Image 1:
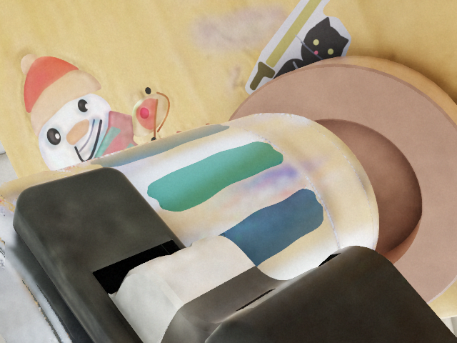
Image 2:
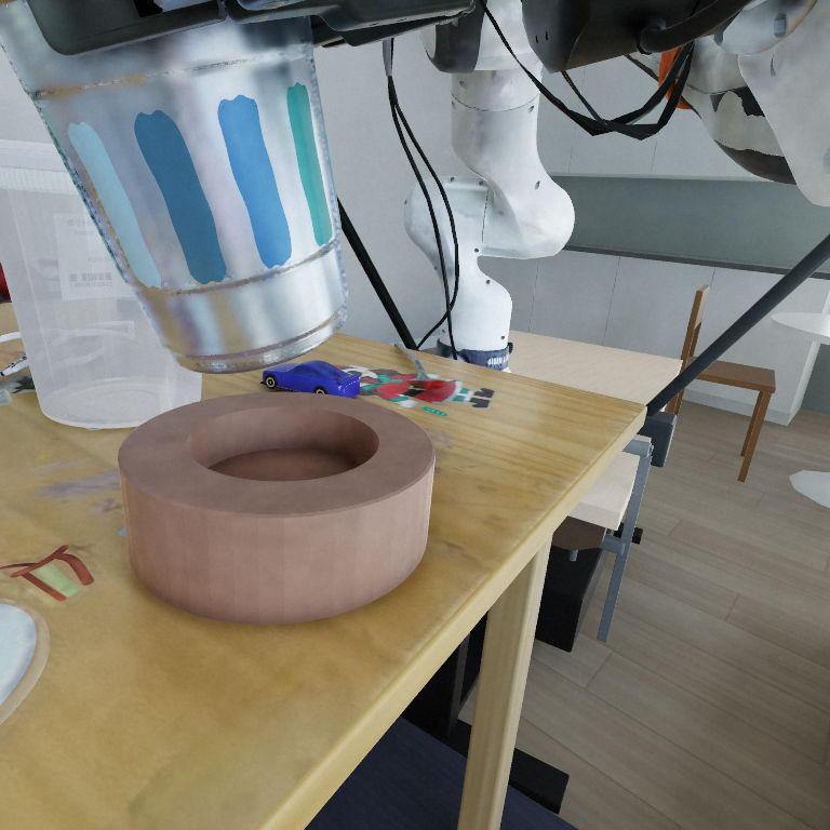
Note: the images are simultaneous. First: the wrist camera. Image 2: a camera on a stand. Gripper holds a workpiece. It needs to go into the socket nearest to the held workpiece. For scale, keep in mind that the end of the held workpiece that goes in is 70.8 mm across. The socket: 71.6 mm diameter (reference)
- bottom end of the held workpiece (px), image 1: (295, 201)
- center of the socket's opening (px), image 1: (332, 202)
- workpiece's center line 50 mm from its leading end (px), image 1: (198, 262)
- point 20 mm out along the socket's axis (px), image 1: (321, 218)
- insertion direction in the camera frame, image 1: [0.40, -0.27, 0.87]
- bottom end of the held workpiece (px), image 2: (261, 330)
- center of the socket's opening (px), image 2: (286, 438)
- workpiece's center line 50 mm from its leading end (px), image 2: (217, 192)
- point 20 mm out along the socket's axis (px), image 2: (286, 389)
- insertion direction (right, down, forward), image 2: [-0.08, 0.94, 0.35]
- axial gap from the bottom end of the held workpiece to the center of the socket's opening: 39 mm
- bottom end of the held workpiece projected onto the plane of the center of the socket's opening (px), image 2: (263, 428)
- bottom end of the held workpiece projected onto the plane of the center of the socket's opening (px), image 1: (322, 171)
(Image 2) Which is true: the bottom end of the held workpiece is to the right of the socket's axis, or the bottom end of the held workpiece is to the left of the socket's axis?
left
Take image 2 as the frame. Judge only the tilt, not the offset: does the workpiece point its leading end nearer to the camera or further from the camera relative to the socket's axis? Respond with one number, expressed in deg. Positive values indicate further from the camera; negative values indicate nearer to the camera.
+11
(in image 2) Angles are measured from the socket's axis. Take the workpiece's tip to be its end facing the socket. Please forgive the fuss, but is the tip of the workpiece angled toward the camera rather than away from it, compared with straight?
No
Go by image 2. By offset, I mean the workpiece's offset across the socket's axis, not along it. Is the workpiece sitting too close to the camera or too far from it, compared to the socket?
Too far
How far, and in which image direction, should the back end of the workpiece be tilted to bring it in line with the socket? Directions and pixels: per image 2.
15° to the right
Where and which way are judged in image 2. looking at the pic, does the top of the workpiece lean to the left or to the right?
left
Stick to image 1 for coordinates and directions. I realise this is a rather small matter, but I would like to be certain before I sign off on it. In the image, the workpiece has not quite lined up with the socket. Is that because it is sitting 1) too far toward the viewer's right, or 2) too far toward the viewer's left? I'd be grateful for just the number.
2
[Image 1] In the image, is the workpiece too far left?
Yes
